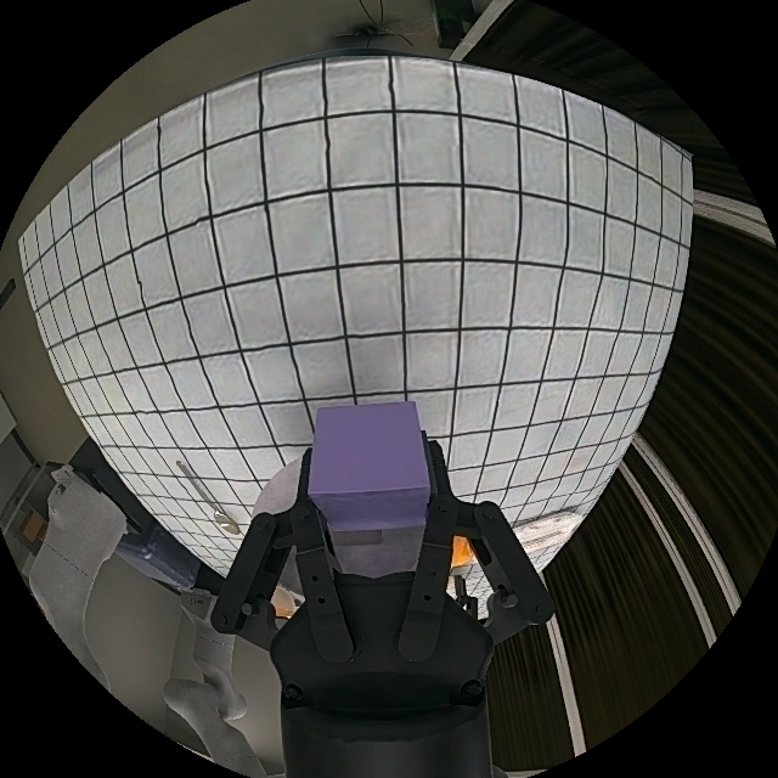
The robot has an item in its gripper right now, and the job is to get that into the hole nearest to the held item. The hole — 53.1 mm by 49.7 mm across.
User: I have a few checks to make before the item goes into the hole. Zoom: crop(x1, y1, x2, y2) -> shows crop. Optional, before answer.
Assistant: crop(250, 340, 540, 630)
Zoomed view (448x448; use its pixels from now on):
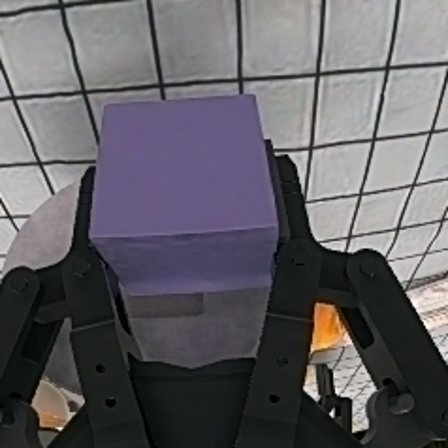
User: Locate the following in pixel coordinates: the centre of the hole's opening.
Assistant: (134, 263)
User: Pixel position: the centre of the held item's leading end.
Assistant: (197, 234)
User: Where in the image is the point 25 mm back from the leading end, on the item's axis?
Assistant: (191, 201)
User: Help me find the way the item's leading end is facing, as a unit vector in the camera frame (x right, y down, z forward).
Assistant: [0.05, 0.73, 0.69]
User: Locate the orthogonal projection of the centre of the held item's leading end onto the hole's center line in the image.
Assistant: (127, 244)
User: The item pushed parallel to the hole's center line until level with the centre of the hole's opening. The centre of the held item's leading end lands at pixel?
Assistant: (200, 254)
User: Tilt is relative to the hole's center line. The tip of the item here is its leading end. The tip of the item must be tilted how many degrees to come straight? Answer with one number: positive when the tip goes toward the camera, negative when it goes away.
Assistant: +10°
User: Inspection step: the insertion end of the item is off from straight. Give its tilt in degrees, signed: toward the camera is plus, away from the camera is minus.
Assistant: -10°
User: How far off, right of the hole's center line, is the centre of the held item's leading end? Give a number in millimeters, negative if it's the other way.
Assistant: 26.1
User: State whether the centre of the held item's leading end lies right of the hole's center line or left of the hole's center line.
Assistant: Right
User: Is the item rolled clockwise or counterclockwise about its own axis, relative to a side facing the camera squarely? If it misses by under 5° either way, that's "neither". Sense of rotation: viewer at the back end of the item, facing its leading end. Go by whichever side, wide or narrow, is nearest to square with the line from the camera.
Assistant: Clockwise
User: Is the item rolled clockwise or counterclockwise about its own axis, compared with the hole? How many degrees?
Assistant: 0°
